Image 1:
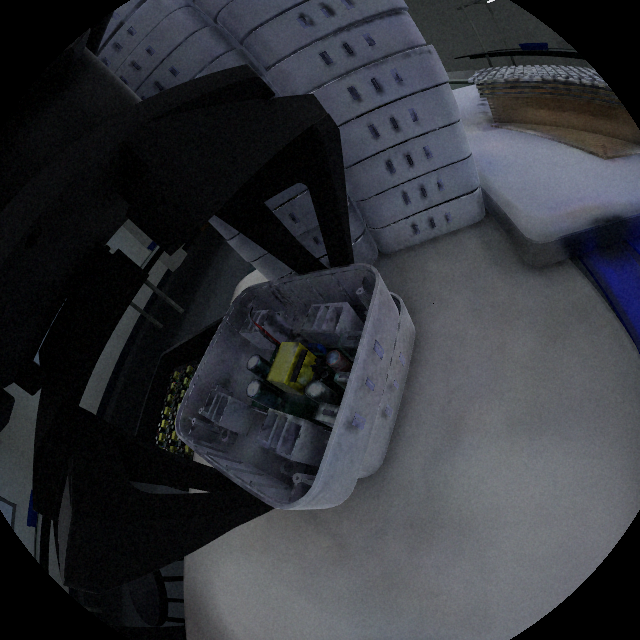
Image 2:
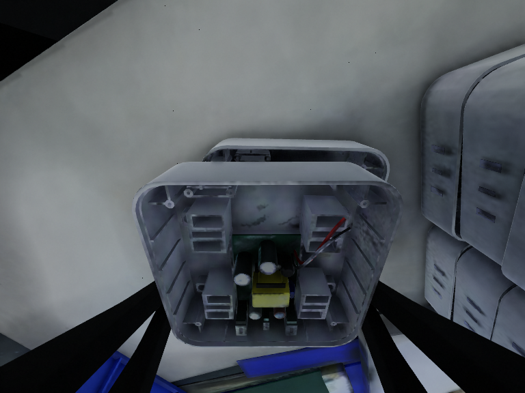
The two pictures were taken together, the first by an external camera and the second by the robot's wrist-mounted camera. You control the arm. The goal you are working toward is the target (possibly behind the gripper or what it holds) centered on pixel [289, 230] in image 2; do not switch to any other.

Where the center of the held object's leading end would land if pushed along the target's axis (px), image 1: (301, 391)
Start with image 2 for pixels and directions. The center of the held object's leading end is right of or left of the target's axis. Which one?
Left
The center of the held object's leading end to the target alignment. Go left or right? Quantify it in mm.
14.4 mm right
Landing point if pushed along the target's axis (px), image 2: (265, 236)
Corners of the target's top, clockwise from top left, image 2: (196, 143), (399, 147), (353, 288), (214, 287)
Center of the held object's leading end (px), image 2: (265, 246)
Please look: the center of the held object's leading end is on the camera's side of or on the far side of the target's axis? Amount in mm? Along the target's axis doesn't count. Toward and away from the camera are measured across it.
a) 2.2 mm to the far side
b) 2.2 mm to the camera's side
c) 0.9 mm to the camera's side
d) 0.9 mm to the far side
a
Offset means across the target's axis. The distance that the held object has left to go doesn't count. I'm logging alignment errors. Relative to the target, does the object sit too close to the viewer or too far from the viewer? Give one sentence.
It sits too far from the viewer.
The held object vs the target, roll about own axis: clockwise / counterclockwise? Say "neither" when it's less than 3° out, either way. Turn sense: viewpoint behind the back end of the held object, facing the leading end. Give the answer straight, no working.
neither
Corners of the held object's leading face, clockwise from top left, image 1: (265, 310), (404, 297), (344, 519), (205, 443)
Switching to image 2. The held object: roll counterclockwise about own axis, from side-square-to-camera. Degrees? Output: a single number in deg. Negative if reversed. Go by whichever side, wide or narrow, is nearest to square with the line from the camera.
-2
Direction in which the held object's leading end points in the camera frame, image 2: [0.00, -0.43, 0.90]
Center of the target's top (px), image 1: (304, 365)
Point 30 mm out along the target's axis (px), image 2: (299, 271)
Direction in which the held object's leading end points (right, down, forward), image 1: [0.53, 0.56, 0.64]
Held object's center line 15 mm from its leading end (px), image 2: (266, 268)
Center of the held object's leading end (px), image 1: (290, 383)
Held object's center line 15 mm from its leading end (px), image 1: (269, 370)
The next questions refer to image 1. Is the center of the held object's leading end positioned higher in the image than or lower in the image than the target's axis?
Lower
